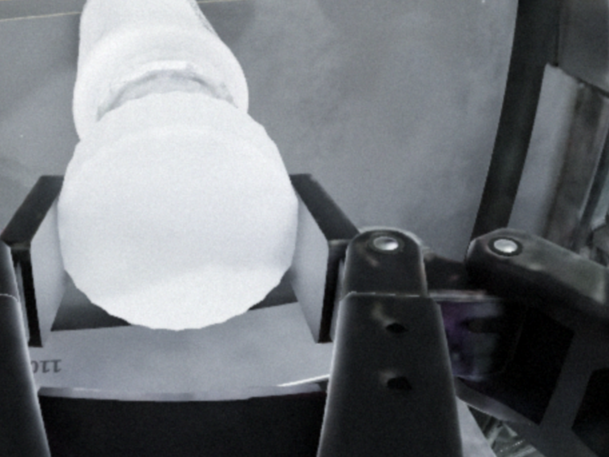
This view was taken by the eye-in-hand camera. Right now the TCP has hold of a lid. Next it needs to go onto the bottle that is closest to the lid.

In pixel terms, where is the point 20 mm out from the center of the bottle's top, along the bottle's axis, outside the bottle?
(178, 170)
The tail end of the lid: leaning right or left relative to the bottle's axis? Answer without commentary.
Left
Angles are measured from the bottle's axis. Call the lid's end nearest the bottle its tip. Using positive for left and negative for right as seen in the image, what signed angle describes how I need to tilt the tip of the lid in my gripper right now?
5°
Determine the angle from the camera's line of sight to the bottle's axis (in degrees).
29
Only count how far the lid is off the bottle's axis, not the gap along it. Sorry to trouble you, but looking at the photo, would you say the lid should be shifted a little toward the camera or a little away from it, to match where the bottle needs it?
toward
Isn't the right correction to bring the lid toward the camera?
Yes
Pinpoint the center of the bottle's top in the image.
(168, 131)
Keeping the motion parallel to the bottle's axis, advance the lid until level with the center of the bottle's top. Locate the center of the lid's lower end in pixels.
(162, 138)
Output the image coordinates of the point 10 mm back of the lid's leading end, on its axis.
(177, 218)
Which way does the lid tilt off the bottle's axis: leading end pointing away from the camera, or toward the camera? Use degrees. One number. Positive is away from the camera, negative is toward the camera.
7
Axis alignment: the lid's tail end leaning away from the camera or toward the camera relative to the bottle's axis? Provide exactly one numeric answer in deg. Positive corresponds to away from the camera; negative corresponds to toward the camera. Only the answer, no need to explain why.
-7
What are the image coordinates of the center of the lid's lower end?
(175, 196)
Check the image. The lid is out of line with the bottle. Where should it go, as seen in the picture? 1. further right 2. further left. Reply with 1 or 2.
1
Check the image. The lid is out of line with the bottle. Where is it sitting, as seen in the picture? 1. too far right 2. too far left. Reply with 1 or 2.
2
